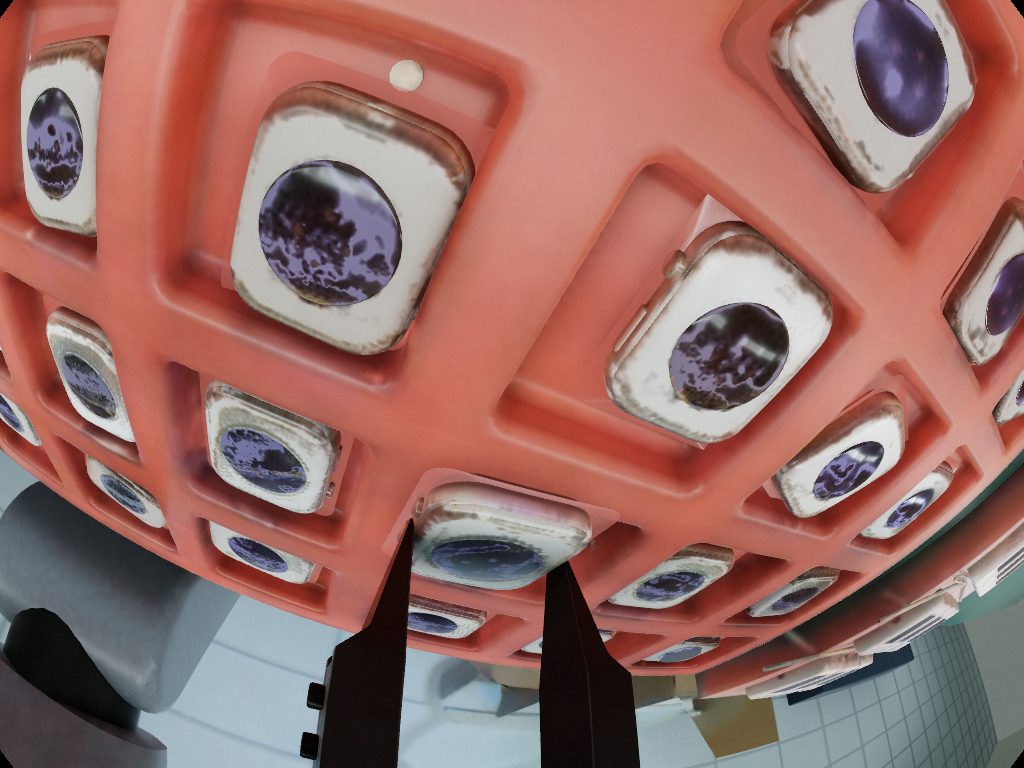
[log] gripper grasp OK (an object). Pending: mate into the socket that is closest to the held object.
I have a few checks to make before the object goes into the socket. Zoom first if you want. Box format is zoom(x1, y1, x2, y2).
zoom(170, 80, 800, 710)
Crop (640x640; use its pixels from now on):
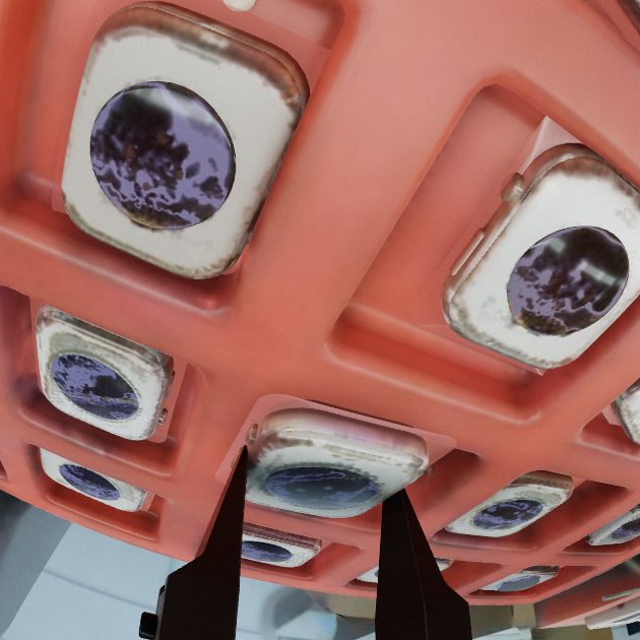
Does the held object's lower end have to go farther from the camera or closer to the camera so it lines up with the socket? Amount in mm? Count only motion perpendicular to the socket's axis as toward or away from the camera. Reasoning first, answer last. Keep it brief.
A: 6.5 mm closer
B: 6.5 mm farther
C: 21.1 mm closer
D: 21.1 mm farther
Leading end at [323, 452], socket at [349, 484]
Gap along the axis ≈ 2.4 mm
Pushed straight in, it lands at [324, 443]
Its miss has a component of 39.4 px closer to the camera
Scale that way ≈ 1.87 px/mm
Offset = 39.4 / 1.87 = 21.1 mm
Answer: D
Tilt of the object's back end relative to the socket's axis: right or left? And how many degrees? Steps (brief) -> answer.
Leading end at [323, 452]
10 mm back along its center line: [321, 489]
If it were straight, that would be at [321, 488]
The difference has a component of 0.5 px right
At about 4.36 px/mm, that's 0.5 / 4.36 = 0.1 mm
Its back end leans asin(0.1 / 10) = 1° that way, so its leading end points left
Answer: right, 1 deg
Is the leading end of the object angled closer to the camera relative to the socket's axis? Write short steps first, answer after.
If it were straight, the object would be seen about 58° from end-on
It's seen about 64° from end-on
Its back end leans 64 - 58 = 6° farther from the camera, so its leading end points closer to the camera
Answer: yes
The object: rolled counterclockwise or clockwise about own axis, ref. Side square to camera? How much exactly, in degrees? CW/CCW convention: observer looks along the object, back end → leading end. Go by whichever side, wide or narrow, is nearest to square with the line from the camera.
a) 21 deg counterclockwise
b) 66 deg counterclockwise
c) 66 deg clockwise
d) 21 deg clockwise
d
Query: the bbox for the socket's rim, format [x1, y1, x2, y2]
[226, 399, 494, 533]
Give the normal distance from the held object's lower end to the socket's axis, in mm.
22.2 mm
